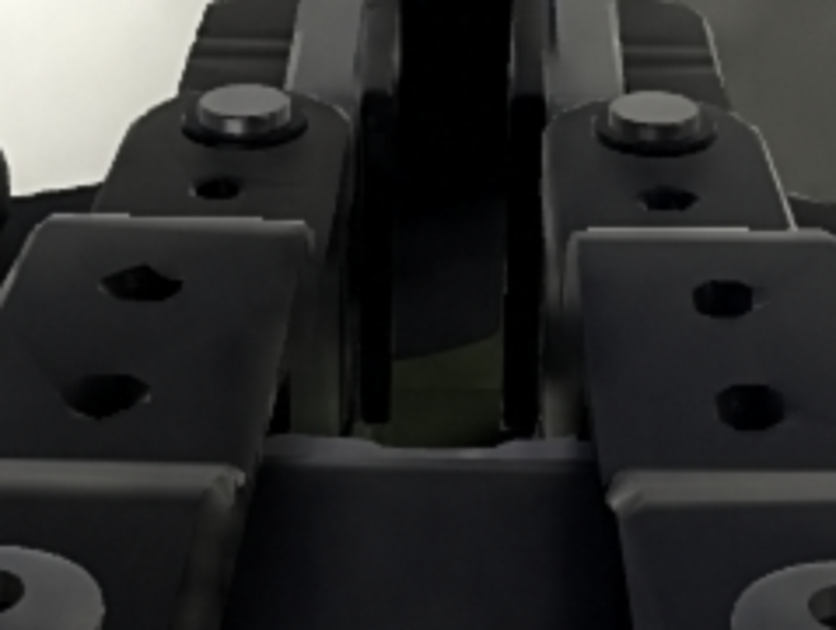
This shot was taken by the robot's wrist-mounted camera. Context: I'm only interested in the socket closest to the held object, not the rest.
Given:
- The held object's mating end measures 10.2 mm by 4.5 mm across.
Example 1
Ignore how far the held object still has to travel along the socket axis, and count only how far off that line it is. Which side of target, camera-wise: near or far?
Far.

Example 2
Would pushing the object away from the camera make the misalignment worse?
Yes

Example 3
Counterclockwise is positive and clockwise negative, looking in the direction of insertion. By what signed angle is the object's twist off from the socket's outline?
+25.2°

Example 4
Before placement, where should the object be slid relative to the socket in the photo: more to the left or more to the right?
It should be slid more to the right.

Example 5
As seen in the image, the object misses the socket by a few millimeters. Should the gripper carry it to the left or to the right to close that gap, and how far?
To the right, 2.1 mm

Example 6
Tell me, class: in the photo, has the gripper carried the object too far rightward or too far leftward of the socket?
It has carried it too far leftward.

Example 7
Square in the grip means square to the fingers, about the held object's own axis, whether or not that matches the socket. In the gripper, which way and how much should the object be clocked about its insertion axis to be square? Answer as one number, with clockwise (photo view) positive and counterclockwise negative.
26.0°
